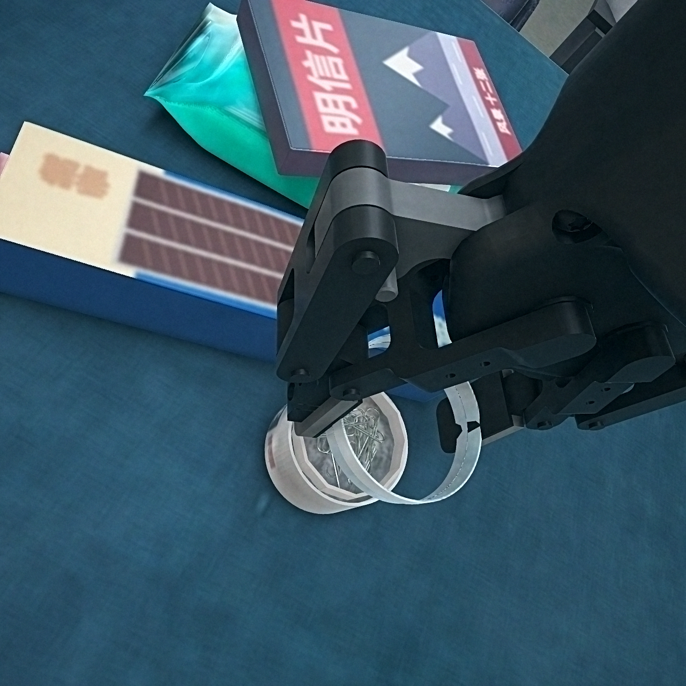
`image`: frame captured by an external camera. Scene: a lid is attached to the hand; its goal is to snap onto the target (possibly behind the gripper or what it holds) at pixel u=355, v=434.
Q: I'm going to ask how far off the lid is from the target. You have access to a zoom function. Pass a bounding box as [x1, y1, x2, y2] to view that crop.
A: [240, 280, 520, 560]
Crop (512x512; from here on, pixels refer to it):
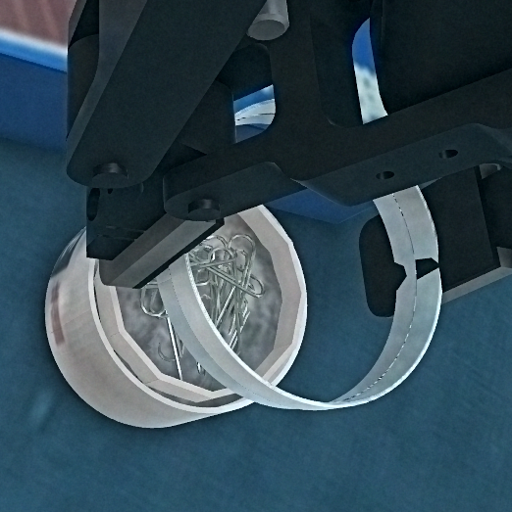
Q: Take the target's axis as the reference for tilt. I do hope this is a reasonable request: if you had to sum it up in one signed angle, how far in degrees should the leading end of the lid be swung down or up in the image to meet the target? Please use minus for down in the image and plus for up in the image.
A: -3°
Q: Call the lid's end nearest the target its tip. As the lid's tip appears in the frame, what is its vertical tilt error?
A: Tip tilted up
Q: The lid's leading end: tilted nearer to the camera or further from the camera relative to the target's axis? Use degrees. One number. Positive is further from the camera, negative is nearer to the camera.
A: -2
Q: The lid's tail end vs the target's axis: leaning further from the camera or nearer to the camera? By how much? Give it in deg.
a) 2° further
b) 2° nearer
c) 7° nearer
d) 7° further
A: a
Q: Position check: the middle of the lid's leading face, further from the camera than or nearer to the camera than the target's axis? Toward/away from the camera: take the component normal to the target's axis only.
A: nearer
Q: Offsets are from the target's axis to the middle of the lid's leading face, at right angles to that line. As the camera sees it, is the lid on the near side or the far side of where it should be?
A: the near side
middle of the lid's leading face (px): (282, 259)
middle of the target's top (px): (211, 283)
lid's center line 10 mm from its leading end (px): (311, 248)
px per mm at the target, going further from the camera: 3.8
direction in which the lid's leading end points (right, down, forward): [-0.47, 0.33, 0.82]
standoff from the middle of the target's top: 34.1 mm
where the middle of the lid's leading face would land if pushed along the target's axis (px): (207, 295)
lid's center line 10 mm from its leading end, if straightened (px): (308, 246)
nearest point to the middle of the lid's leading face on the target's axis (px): (285, 246)
